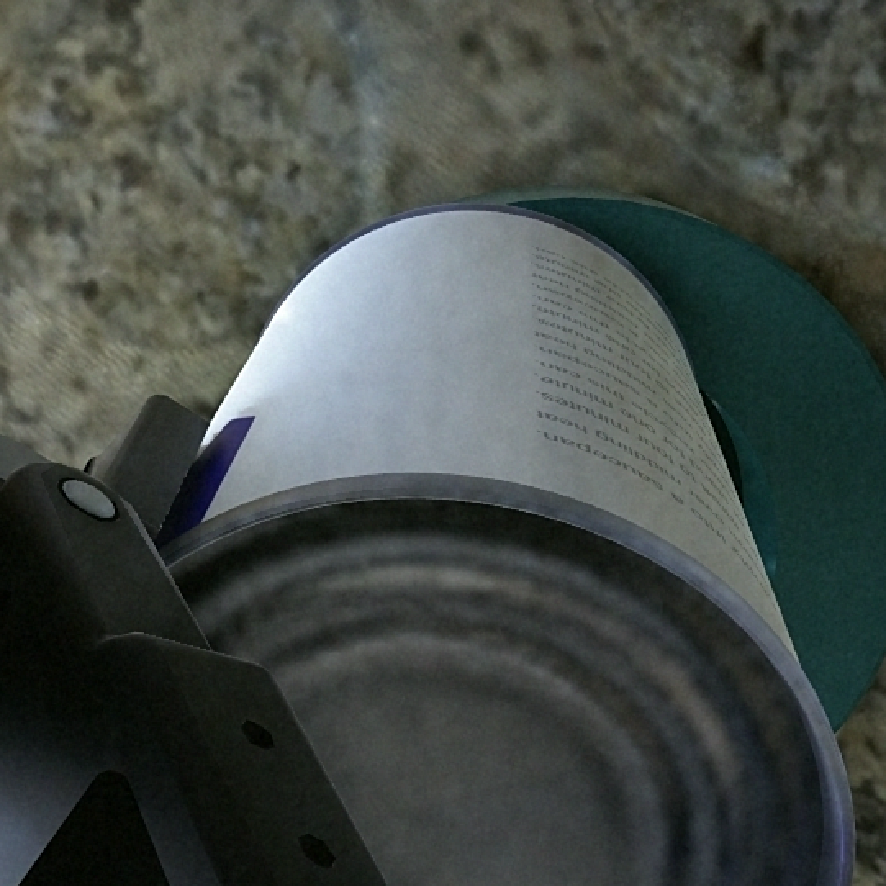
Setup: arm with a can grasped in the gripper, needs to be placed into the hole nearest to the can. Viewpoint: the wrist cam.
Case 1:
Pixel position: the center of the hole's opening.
[557, 559]
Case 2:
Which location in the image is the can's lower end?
[467, 430]
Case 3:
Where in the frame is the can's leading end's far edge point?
[523, 622]
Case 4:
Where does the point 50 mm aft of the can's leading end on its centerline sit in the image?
[453, 563]
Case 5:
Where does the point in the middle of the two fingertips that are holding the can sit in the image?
[430, 640]
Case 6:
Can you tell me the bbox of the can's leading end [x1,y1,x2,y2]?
[244, 203, 698, 627]
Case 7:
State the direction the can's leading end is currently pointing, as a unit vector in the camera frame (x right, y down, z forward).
[0.12, -0.42, 0.90]
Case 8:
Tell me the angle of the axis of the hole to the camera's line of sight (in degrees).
21°
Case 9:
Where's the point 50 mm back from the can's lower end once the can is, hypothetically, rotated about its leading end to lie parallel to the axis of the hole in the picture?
[485, 525]
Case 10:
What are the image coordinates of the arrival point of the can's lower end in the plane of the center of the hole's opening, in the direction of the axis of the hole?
[464, 415]
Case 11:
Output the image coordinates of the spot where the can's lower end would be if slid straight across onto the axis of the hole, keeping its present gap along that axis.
[563, 578]
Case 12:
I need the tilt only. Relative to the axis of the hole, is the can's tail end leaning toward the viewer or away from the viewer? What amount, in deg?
Away, 5°
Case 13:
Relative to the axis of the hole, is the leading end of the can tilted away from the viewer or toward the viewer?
Toward
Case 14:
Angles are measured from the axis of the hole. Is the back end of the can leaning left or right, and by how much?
Left, 6°
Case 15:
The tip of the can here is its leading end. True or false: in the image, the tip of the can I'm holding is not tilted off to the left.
True
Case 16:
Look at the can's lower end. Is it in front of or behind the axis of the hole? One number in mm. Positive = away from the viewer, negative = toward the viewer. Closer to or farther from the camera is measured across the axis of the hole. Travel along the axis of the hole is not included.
-30
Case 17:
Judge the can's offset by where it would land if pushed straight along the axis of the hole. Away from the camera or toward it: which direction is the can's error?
Toward the camera.
